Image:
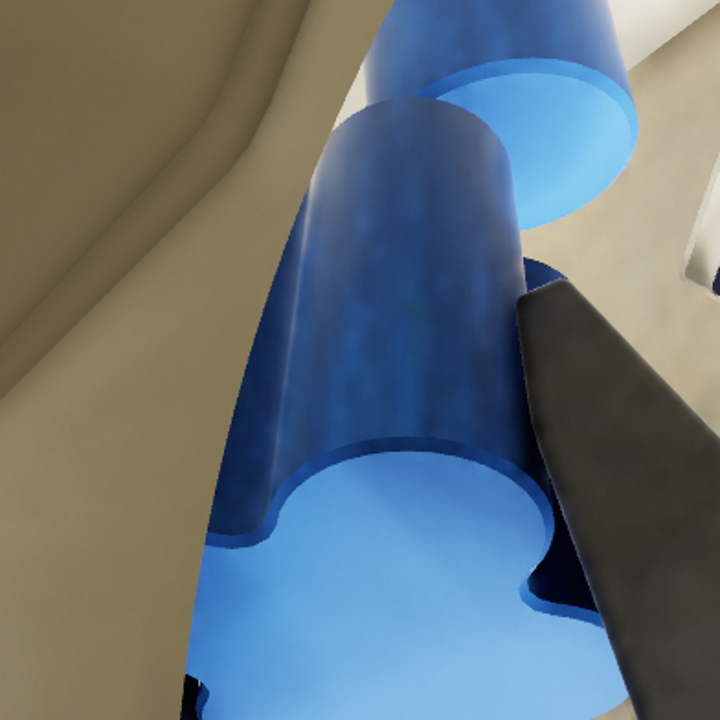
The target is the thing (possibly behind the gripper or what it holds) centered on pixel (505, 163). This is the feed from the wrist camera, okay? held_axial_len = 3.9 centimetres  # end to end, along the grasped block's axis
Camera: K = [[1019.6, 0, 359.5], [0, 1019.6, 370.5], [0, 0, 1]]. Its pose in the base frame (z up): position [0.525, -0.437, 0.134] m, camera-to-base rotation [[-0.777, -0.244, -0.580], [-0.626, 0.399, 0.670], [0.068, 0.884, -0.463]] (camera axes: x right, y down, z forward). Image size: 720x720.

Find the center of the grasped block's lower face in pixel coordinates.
(370, 290)
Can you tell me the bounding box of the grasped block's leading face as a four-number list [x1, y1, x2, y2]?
[108, 58, 610, 453]
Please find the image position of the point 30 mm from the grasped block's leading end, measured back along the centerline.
(357, 537)
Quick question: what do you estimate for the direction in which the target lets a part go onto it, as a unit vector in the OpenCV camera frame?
[-0.07, -0.88, 0.46]
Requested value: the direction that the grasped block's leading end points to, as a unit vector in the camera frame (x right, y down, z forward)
[0.04, -0.70, 0.72]
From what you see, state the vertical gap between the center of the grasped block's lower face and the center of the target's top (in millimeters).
16.7 mm
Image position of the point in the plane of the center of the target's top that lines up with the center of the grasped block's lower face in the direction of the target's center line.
(358, 157)
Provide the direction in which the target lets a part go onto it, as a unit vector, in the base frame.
[0.00, 0.00, -1.00]
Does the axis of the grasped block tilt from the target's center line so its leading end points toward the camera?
No
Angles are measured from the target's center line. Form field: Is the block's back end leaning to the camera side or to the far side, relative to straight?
The back end leans 19° to the camera side.
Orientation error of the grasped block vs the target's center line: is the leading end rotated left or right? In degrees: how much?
Right, 3°
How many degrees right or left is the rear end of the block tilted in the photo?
3° left.
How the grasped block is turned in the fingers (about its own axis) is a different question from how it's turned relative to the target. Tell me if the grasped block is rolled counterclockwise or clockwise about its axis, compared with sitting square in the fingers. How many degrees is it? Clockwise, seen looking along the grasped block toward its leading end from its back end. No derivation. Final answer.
Clockwise, 1°
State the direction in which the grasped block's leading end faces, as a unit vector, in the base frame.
[-0.28, 0.18, -0.94]
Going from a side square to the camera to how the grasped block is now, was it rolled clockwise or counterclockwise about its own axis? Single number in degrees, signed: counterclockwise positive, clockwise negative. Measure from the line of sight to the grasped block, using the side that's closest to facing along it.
31
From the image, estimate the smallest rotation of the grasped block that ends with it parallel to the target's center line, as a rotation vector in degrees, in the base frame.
[-10, -16, 0]
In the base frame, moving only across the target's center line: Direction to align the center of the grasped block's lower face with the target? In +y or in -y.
-y
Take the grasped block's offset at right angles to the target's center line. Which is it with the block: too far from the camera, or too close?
Too close to the camera, 4.6 mm.
